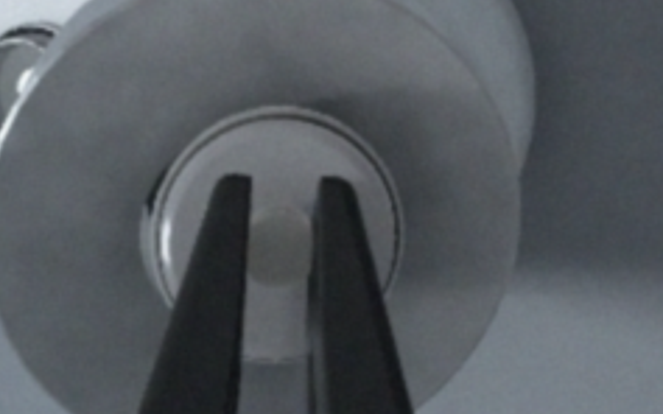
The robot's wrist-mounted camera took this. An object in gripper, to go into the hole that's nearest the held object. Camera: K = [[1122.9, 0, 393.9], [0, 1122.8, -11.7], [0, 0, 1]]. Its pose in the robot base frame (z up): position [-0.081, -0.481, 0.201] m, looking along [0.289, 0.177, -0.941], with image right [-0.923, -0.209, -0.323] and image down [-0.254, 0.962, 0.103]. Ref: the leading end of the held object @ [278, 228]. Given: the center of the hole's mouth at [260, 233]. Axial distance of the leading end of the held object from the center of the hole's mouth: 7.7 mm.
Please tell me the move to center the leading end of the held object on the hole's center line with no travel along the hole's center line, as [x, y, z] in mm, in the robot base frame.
[0.9, 4.2, 0.5]
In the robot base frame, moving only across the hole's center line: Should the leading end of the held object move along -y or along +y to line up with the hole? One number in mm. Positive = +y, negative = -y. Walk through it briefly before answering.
Move right ≈ -2.2 mm, along [-0.84, -0.30, -0.46]
Move farther from the camera ≈ 3.7 mm, along [-0.26, 0.95, -0.14]
y: -2.2 × -0.3 + 3.7 × 0.95 = 4.2 mm
Final answer: 4.2
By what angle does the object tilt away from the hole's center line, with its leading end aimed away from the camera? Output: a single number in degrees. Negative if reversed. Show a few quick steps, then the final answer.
Leading end at [278, 228]
20 mm back along its center line: [279, 256]
If it were straight, that would be at [289, 309]
The difference has a component of 49.7 px closer to the camera
At about 8.81 px/mm, that's 49.7 / 8.81 = 5.6 mm
Its rear end leans asin(5.6 / 20) = 16° that way, so its leading end points farther from the camera
Final answer: 16
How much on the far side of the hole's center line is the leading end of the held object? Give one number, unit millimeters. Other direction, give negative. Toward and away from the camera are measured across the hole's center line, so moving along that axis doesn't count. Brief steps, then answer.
Leading end at [278, 228], hole at [260, 233]
Gap along the axis ≈ 7.7 mm
Pushed straight in, it lands at [274, 203]
Its miss has a component of 27.2 px closer to the camera
Scale that way ≈ 7.25 px/mm
Offset = 27.2 / 7.25 = 3.8 mm
Final answer: -3.8
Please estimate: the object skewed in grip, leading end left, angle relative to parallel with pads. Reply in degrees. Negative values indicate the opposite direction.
0
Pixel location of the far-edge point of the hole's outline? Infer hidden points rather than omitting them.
[274, 339]
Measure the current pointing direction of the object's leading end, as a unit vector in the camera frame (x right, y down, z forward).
[-0.11, 0.07, 0.99]
